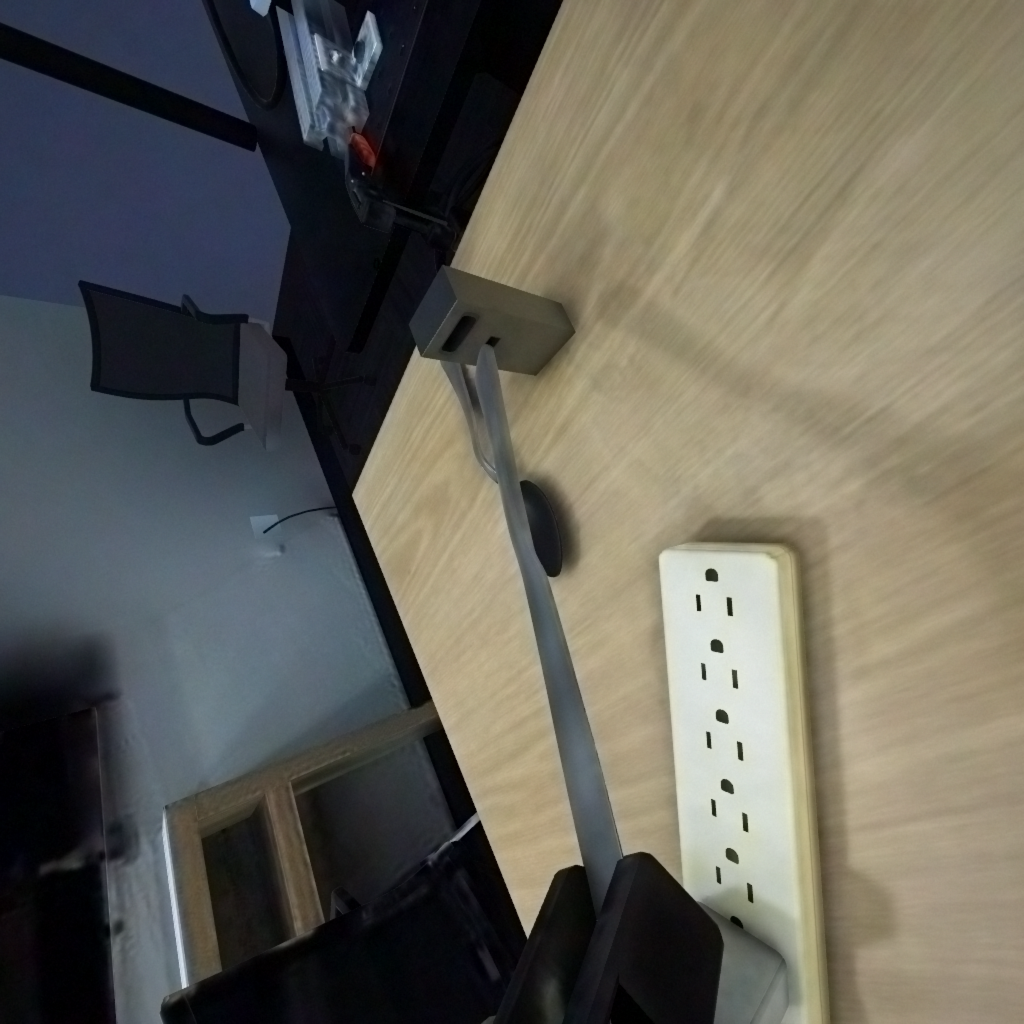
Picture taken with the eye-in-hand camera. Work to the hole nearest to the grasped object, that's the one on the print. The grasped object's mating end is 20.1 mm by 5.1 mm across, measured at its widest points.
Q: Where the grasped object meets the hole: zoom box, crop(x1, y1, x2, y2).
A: crop(360, 300, 600, 540)
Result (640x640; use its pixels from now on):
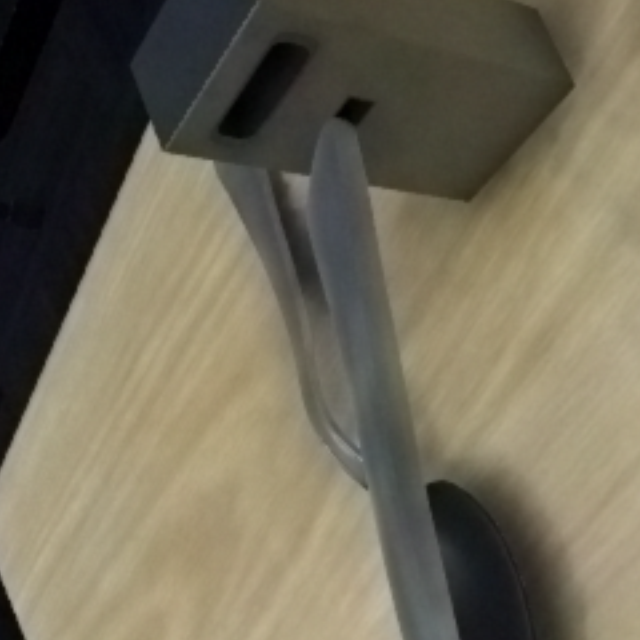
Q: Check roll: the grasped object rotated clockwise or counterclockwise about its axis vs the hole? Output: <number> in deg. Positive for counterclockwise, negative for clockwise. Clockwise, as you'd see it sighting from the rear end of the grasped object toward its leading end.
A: 16
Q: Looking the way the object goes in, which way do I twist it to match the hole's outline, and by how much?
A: Clockwise, 16°
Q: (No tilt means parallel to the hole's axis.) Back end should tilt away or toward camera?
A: away
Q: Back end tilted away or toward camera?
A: toward
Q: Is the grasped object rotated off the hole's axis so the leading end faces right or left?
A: Right
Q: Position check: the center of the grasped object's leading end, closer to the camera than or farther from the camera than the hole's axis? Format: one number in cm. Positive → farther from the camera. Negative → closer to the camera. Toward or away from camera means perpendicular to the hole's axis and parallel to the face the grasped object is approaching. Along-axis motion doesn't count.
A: -0.1
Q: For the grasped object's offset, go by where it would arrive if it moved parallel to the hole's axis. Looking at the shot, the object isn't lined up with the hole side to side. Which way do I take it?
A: Left
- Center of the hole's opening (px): [263, 92]
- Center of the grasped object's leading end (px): [324, 147]
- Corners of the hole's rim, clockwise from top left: [276, 39], [316, 49], [252, 141], [213, 134]
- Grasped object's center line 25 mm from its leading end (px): [342, 232]
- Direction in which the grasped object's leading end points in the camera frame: [-0.16, -0.77, 0.62]
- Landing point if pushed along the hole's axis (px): [292, 73]
